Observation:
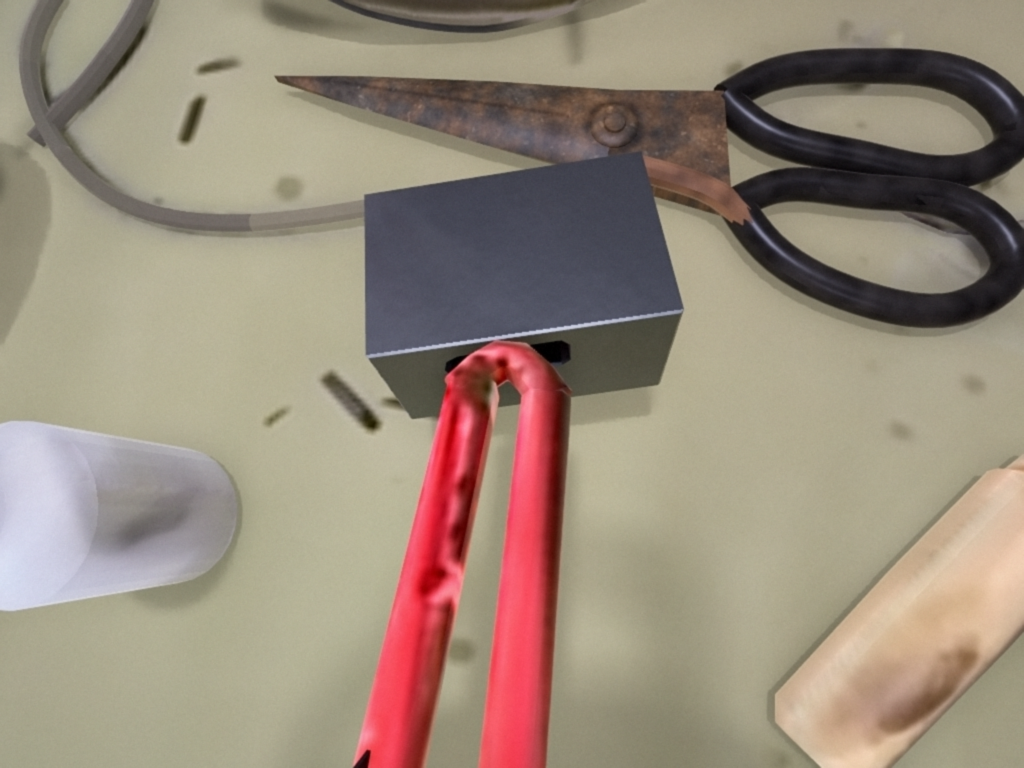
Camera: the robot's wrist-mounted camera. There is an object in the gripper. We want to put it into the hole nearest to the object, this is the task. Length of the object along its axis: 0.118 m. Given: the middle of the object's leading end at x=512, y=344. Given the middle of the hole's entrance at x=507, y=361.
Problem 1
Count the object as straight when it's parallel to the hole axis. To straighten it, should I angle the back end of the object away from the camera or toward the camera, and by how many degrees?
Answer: Away from the camera, 4.9 degrees

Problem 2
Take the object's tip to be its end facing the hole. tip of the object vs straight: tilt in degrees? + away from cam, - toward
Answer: +4.9°

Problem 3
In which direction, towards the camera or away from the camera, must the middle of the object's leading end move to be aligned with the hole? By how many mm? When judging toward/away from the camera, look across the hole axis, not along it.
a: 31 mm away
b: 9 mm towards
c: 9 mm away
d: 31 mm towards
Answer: c

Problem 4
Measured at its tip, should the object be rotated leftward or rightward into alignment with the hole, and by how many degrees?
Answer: Leftward, 14.1°

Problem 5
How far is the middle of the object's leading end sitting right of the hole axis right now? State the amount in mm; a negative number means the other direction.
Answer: 1

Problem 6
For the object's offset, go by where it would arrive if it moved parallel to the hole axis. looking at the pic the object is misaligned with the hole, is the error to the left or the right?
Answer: to the right

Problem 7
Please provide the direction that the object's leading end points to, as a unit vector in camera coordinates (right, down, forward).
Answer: [0.14, -0.87, 0.47]

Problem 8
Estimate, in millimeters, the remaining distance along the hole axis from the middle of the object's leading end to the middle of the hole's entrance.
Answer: 1 mm

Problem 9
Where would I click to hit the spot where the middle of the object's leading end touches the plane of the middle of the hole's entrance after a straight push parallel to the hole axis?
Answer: x=511, y=337
